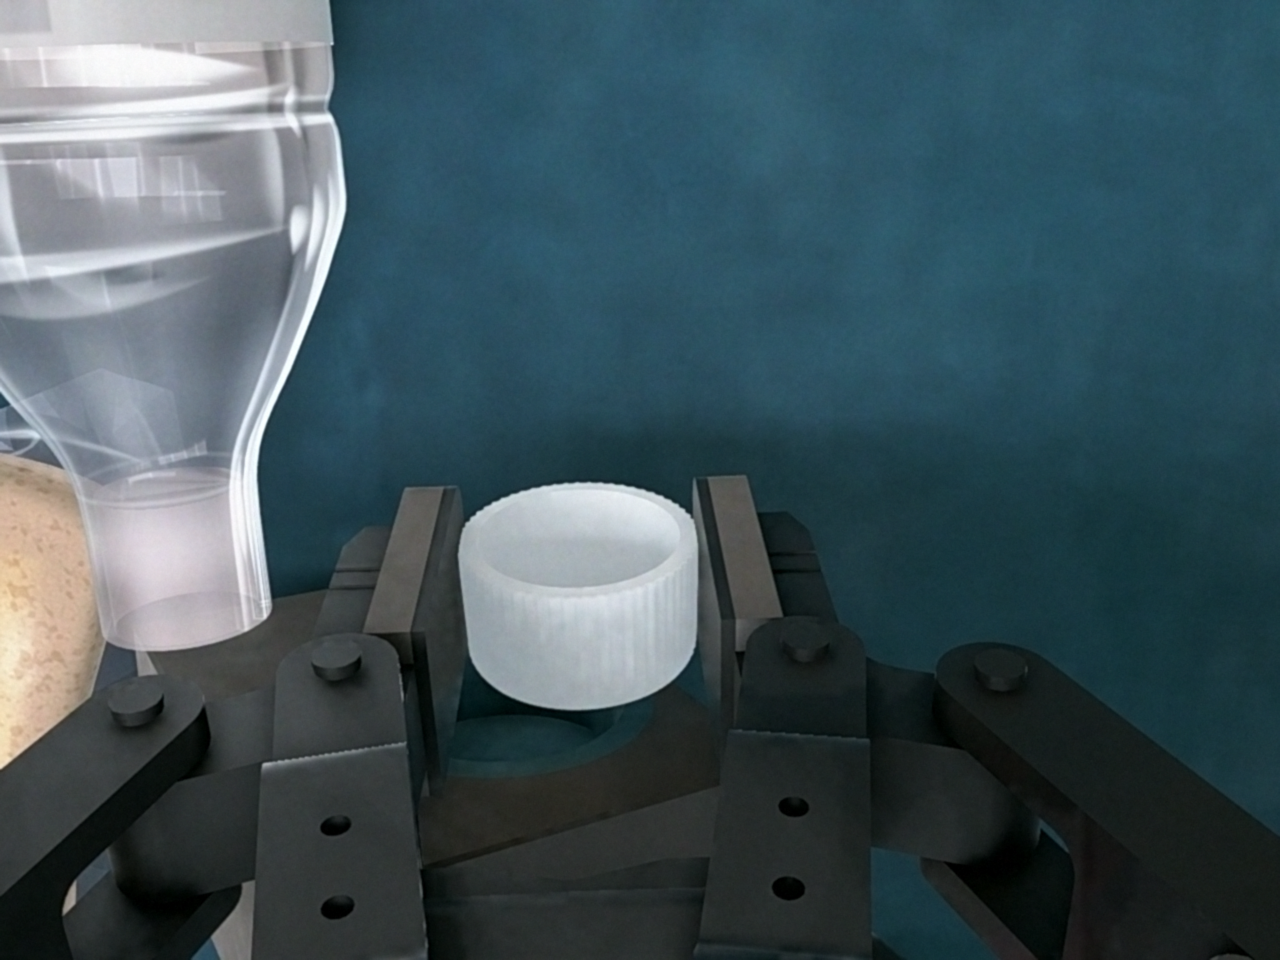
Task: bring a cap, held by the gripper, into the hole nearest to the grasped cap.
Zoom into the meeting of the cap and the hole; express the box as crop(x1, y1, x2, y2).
crop(360, 320, 1000, 960)
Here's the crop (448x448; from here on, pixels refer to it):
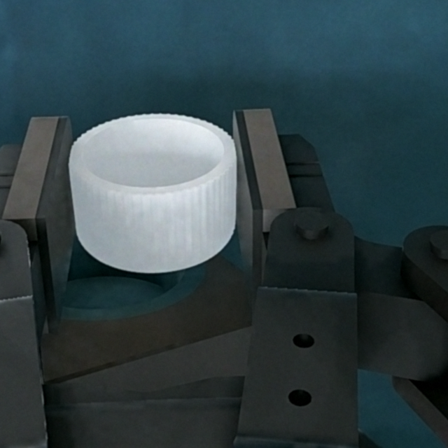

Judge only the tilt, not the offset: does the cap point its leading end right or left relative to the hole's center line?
Right

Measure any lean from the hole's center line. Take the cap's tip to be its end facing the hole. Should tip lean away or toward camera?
toward

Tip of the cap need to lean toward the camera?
Yes

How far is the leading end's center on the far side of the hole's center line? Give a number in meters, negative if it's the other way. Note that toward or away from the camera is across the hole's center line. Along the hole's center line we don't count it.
-0.0033

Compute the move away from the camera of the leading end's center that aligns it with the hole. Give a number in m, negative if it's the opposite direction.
0.0033
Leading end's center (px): (156, 229)
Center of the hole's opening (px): (100, 267)
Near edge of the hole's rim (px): (98, 309)
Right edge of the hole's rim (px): (184, 265)
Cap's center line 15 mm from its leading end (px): (153, 162)
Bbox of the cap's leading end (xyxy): [77, 189, 234, 277]
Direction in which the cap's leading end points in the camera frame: [0.02, 0.90, 0.44]
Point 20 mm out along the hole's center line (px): (98, 173)
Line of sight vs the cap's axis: 57 degrees
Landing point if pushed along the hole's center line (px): (156, 273)
